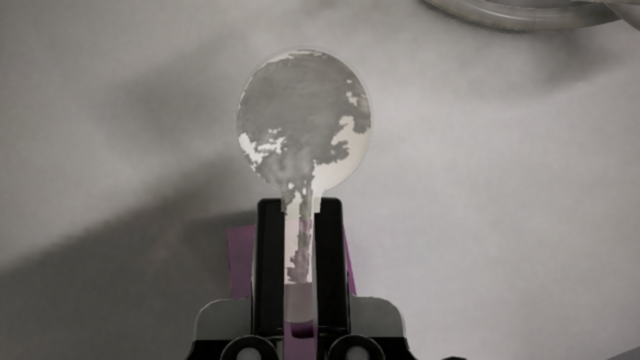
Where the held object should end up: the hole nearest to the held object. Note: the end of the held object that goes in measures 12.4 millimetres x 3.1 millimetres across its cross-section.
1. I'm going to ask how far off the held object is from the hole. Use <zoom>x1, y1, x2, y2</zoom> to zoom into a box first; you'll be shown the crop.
<zoom>220, 220, 360, 360</zoom>
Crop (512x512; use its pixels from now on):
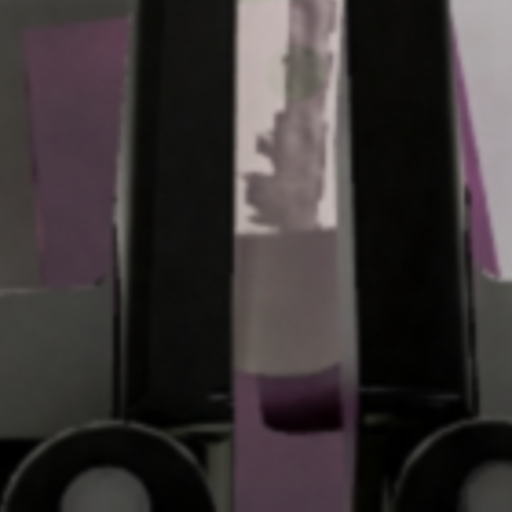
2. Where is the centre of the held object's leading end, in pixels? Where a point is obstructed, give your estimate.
x=277, y=365
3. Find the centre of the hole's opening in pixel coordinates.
x=343, y=396
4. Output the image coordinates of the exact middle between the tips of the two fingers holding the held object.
x=290, y=5
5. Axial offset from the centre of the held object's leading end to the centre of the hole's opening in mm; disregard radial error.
2.4 mm
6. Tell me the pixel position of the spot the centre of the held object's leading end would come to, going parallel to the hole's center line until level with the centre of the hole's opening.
x=276, y=373
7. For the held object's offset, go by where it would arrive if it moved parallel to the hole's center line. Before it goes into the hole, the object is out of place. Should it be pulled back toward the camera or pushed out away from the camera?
Pulled back
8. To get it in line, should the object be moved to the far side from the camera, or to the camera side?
To the camera side, 1.4 mm.
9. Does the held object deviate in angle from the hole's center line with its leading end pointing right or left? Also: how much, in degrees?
1 degree right
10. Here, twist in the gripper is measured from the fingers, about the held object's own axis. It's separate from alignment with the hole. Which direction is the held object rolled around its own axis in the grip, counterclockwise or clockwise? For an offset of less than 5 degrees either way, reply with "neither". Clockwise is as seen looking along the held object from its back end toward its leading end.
neither
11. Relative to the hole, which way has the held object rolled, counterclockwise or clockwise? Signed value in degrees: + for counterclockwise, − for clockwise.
-9
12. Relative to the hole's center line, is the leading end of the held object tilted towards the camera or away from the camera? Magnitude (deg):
6 degrees towards
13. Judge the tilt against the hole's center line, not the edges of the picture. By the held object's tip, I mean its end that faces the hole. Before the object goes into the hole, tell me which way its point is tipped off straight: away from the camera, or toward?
Toward
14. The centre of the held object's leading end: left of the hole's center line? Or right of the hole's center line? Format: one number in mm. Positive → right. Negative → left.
-6.4
